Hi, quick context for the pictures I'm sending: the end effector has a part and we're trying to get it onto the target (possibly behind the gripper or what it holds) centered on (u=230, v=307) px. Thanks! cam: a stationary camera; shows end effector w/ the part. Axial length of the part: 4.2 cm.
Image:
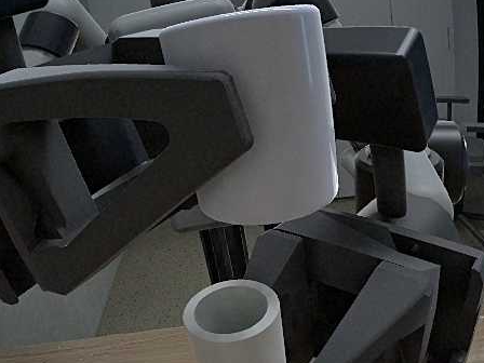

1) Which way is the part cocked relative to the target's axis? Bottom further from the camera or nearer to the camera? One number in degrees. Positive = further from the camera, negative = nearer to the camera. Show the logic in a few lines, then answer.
If it were straight, the part would be seen about 66° from end-on
It's seen about 67° from end-on
Its top leans 67 - 66 = 1° further from the camera, so its bottom points nearer to the camera
Answer: -1
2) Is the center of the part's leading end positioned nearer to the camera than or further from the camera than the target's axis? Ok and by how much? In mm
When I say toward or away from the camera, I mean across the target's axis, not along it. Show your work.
Bottom at x=268, y=193, target at x=230, y=307
Gap along the axis ≈ 28.0 mm
Pushed straight on, it lands at x=280, y=287
Its miss has a component of 12.0 px further from the camera
Scale that way ≈ 2.26 px/mm
Offset = 12.0 / 2.26 = 5.3 mm
Answer: further, 5.3 mm
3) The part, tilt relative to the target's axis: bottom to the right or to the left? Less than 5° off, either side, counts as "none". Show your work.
Bottom at x=268, y=193
30 mm back along its center line: x=247, y=69
If it were straight, that would be at x=249, y=68
The difference has a component of 1.6 px to the left
At about 4.73 px/mm, that's 1.6 / 4.73 = 0.3 mm
Its top leans asin(0.3 / 30) = 1° that way, so its bottom points to the right
Answer: none
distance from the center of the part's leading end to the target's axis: 15.1 mm
